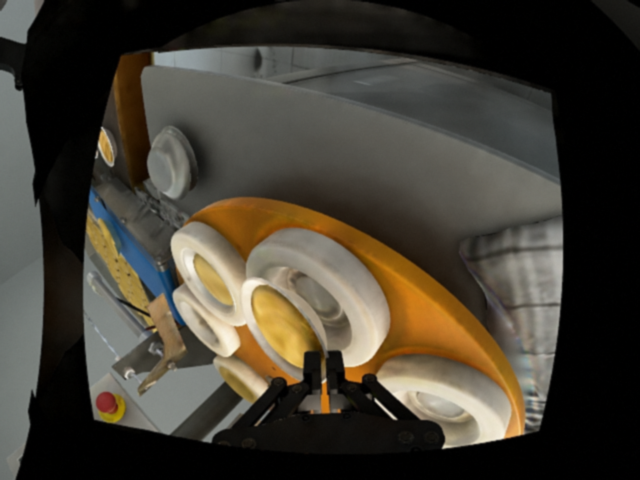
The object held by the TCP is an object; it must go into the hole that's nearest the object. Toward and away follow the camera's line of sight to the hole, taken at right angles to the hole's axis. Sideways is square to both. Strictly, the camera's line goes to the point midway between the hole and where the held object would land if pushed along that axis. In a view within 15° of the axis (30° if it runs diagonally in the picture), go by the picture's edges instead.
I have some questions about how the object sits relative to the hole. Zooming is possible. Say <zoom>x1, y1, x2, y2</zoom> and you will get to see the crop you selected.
<zoom>240, 210, 440, 410</zoom>
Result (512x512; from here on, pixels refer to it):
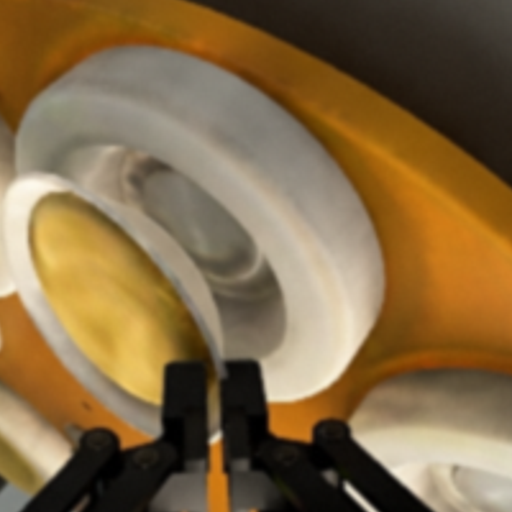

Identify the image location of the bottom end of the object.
(146, 286)

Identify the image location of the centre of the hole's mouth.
(165, 263)

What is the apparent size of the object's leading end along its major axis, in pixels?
208

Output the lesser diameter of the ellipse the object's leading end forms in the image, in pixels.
99

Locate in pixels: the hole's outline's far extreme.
(123, 307)

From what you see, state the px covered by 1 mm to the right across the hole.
4.0

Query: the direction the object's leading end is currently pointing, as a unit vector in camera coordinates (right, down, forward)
[0.66, -0.39, 0.64]

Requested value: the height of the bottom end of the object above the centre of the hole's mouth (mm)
12.0

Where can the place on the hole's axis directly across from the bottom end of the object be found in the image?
(135, 293)

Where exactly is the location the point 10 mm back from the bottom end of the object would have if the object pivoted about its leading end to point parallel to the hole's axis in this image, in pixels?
(120, 313)

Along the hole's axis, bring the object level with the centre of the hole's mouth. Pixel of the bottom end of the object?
(176, 255)

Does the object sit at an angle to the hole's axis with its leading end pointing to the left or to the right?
Right

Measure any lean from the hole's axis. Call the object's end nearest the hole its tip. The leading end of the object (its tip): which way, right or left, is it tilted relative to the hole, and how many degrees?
Right, 8°

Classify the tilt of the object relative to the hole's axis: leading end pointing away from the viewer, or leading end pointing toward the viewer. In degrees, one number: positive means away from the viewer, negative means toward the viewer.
1

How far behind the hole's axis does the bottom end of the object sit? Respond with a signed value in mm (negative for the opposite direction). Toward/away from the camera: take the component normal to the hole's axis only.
-6.6

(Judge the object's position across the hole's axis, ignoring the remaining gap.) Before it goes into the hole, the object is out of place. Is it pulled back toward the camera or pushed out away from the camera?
Pulled back

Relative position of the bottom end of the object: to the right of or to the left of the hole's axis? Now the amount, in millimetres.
0.6 mm right

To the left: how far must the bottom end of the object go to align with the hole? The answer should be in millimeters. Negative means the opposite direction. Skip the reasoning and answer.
0.6
